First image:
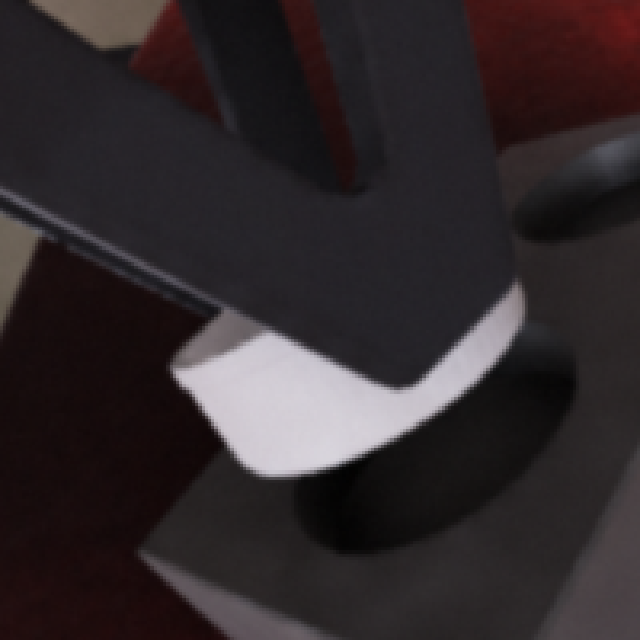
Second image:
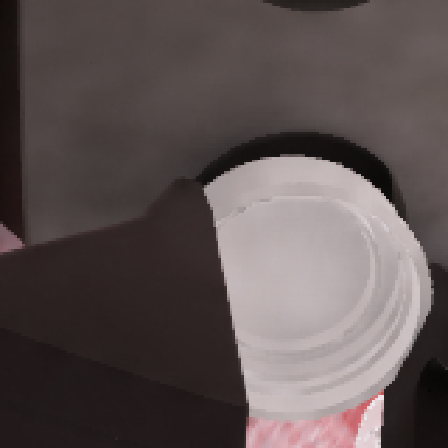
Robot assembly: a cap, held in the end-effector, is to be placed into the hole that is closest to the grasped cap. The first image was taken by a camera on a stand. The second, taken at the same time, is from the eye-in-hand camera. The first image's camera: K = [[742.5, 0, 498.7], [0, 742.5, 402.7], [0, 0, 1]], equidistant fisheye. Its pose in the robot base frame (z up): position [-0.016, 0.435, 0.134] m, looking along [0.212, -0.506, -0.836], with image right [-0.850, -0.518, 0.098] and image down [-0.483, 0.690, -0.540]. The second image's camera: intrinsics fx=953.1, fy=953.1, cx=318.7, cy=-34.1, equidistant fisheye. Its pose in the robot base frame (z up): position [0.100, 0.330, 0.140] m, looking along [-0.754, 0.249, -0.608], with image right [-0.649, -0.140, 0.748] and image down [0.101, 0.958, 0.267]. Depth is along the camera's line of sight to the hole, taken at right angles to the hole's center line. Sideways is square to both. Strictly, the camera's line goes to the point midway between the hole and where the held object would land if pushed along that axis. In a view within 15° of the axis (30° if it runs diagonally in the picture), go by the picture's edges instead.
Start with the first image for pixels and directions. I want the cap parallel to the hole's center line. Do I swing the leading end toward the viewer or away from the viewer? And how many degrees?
away, 8 deg
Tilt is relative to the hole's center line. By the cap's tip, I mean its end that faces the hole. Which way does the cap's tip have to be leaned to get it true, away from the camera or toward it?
Away
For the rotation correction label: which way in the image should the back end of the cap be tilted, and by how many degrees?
Left, 4°
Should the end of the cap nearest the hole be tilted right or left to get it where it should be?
right
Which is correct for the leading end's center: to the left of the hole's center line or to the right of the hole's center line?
left
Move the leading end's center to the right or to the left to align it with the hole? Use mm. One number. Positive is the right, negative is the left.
1
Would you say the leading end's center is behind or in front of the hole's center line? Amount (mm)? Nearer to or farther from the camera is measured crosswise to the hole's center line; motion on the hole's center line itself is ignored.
behind, 1 mm
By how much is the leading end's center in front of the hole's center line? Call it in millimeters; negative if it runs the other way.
-1
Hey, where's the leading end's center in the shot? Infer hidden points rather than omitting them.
[384, 382]
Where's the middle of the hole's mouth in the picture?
[426, 424]
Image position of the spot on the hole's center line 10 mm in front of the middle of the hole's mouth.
[376, 353]
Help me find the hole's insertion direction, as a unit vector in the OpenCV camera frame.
[0.45, 0.72, 0.52]
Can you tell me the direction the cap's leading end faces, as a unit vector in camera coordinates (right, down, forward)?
[0.43, 0.81, 0.39]
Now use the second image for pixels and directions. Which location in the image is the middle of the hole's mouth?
[290, 238]
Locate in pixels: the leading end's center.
[286, 264]
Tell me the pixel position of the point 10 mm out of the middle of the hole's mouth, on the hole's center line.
[302, 277]
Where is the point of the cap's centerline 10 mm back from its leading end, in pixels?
[293, 296]
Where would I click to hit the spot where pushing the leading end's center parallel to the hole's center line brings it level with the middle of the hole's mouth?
[280, 240]
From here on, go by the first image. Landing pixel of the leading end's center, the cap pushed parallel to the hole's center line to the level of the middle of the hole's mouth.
[415, 425]
